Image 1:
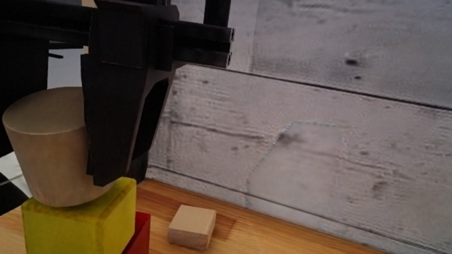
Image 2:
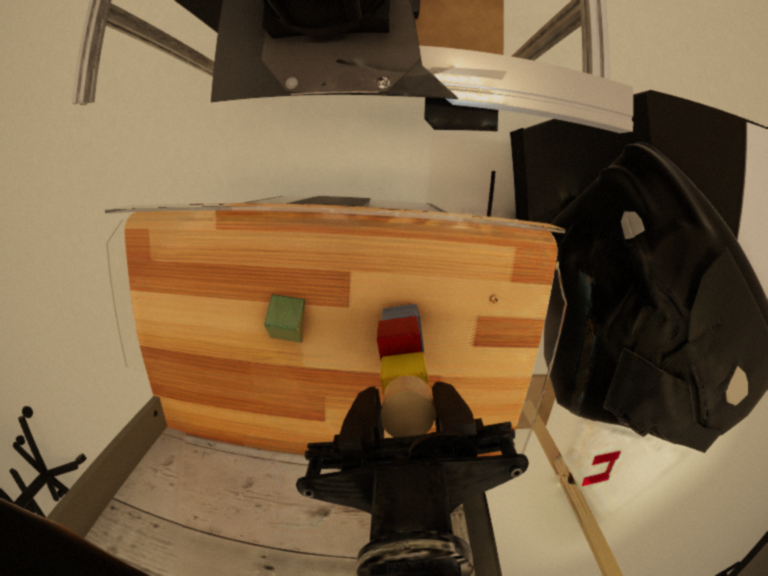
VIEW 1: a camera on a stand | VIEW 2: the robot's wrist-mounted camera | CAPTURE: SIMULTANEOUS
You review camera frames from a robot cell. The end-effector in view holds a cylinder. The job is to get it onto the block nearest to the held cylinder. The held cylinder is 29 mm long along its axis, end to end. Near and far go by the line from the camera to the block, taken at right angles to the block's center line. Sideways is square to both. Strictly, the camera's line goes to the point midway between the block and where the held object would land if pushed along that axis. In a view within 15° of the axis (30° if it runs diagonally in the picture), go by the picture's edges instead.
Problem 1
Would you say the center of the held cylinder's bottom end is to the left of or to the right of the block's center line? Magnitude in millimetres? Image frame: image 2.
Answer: right, 1 mm
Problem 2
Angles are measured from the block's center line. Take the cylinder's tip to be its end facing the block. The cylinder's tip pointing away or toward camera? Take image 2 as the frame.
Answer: away
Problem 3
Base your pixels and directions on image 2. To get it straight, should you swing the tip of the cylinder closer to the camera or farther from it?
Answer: closer
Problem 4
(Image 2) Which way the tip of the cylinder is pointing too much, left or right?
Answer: It points too much to the right.
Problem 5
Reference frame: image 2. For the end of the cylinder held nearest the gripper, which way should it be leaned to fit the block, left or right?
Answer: right
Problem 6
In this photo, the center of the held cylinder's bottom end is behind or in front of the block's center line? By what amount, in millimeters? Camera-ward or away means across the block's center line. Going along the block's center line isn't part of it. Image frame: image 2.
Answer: in front, 3 mm
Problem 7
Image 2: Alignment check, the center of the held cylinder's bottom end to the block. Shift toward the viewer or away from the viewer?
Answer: away
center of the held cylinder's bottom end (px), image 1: (77, 176)
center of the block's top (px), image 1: (84, 188)
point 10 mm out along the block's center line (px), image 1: (83, 165)
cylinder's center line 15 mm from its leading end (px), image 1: (69, 142)
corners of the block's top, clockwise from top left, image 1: (18, 204), (72, 165), (136, 176), (100, 219)
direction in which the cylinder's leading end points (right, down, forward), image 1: [-0.10, 0.83, 0.55]
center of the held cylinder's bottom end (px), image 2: (407, 397)
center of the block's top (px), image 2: (406, 395)
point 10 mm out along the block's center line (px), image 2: (407, 404)
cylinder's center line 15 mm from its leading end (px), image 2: (407, 407)
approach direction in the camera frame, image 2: [0.01, -0.29, 0.96]
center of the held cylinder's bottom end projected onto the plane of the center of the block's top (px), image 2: (407, 391)
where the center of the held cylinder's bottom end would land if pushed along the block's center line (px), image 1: (78, 192)
